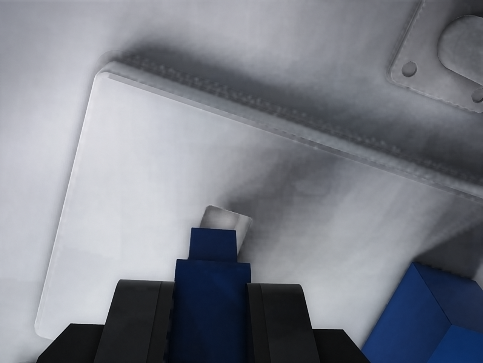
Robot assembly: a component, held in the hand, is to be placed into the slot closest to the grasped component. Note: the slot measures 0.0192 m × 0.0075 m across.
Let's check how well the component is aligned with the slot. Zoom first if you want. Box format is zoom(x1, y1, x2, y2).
zoom(100, 123, 340, 363)
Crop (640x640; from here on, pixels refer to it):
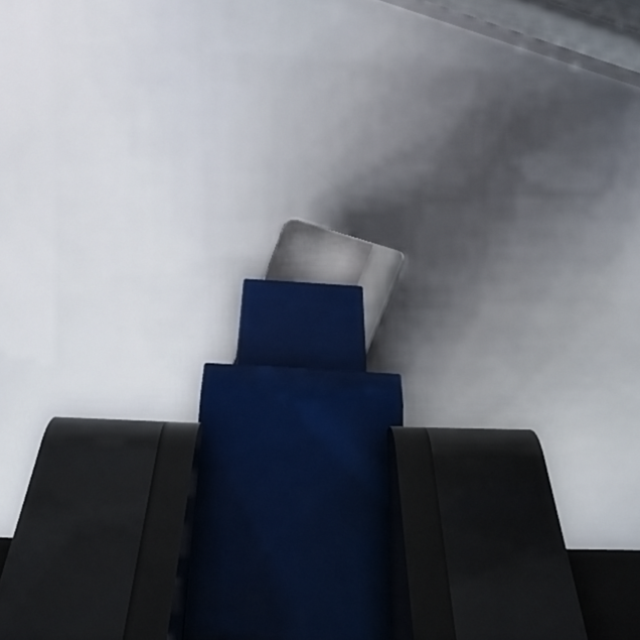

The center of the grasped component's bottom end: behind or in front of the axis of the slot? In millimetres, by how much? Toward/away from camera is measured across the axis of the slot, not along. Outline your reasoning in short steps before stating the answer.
Leading end at [291, 411], slot at [293, 370]
Gap along the axis ≈ 3.9 mm
Pushed straight in, it lands at [293, 374]
Its miss has a component of 4.5 px away from the viewer
Scale that way ≈ 13.74 px/mm
Offset = 4.5 / 13.74 = 0.3 mm
Final answer: behind, 0.3 mm

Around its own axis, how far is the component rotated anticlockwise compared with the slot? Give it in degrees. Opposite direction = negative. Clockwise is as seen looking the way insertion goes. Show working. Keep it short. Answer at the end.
Across its leading end, its midline runs from [235, 407] to [348, 414]
Matched to the slot, that would run from [237, 398] to [345, 423]
So it's rolled about 13° anticlockwise
Final answer: 13

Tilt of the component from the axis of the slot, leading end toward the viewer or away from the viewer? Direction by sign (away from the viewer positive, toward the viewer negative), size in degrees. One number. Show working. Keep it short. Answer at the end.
If it were straight, the component would be seen about 35° from end-on
It's seen about 40° from end-on
Its back end leans 40 - 35 = 5° away from the viewer, so its leading end points toward the viewer
Final answer: -5

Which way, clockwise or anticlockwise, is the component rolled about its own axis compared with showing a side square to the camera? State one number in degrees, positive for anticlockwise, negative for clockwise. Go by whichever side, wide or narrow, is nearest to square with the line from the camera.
-3

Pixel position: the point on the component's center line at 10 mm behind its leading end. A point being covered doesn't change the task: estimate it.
[288, 534]

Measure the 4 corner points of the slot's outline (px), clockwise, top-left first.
[281, 221], [401, 254], [305, 504], [193, 477]

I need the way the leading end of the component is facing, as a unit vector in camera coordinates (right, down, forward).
[-0.04, -0.49, 0.87]

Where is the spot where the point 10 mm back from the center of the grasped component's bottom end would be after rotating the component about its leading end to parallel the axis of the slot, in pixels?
[287, 521]

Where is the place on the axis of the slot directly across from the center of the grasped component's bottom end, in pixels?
[292, 406]
